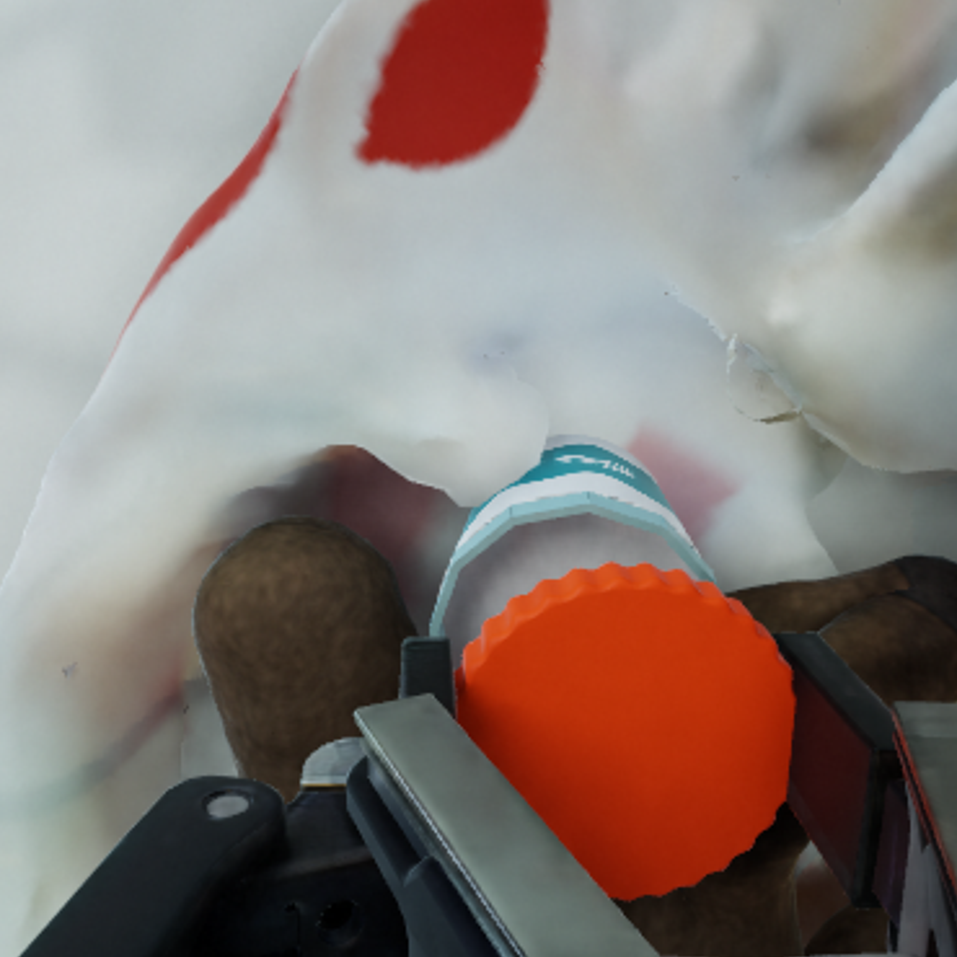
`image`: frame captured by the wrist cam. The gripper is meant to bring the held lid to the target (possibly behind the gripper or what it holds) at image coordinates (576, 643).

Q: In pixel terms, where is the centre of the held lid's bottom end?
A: (614, 723)
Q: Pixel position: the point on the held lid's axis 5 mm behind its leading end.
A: (621, 740)
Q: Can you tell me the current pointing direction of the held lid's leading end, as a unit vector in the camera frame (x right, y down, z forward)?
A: [-0.01, -0.28, 0.96]
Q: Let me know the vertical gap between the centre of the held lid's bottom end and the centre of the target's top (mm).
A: 9.1
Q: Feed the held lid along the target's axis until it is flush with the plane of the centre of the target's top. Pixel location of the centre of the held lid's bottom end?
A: (611, 692)
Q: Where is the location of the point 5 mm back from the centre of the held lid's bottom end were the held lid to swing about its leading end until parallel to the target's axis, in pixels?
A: (617, 741)
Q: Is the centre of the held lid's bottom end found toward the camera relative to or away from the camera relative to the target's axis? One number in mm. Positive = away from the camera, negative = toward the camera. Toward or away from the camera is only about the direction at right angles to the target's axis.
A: 9.0
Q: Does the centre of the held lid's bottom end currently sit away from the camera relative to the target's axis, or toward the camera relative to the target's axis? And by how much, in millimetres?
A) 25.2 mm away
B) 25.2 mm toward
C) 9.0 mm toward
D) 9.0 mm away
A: D
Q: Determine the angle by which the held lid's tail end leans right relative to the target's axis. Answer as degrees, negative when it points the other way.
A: 7
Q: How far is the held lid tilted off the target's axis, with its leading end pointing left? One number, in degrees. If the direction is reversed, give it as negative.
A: 7
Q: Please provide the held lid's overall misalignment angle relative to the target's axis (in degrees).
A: 7
